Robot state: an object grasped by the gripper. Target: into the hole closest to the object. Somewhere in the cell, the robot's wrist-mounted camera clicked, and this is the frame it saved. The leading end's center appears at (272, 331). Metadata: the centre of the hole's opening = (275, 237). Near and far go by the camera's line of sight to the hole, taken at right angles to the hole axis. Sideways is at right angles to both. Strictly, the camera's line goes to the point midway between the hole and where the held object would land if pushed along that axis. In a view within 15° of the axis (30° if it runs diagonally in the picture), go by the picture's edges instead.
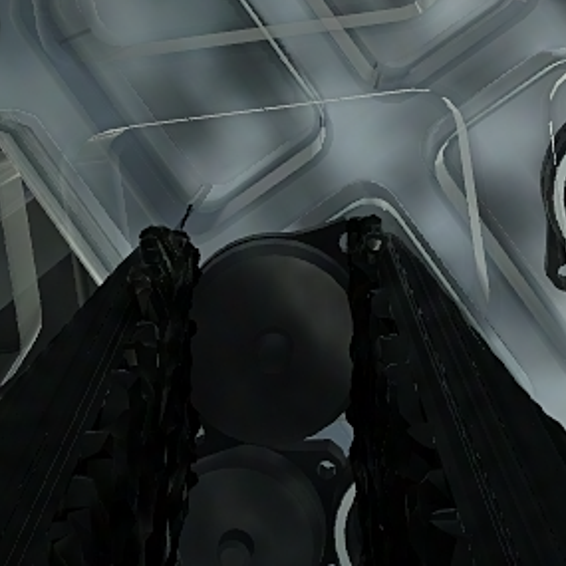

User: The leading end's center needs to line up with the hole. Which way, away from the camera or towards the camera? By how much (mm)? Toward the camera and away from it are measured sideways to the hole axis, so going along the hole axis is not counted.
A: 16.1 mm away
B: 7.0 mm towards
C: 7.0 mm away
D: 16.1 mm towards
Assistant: B
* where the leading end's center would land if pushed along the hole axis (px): (279, 313)
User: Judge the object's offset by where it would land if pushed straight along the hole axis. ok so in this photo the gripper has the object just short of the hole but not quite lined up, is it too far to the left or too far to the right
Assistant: too far to the right
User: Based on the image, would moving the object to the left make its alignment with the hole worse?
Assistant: No
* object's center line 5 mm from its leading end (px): (272, 343)
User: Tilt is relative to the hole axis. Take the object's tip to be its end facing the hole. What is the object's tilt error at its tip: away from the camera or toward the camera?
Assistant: The tip is off by 10° away from the camera.
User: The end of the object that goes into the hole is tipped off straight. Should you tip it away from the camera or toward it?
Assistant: toward
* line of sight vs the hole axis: 18 degrees
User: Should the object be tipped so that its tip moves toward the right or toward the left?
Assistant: Its tip should move toward the right.
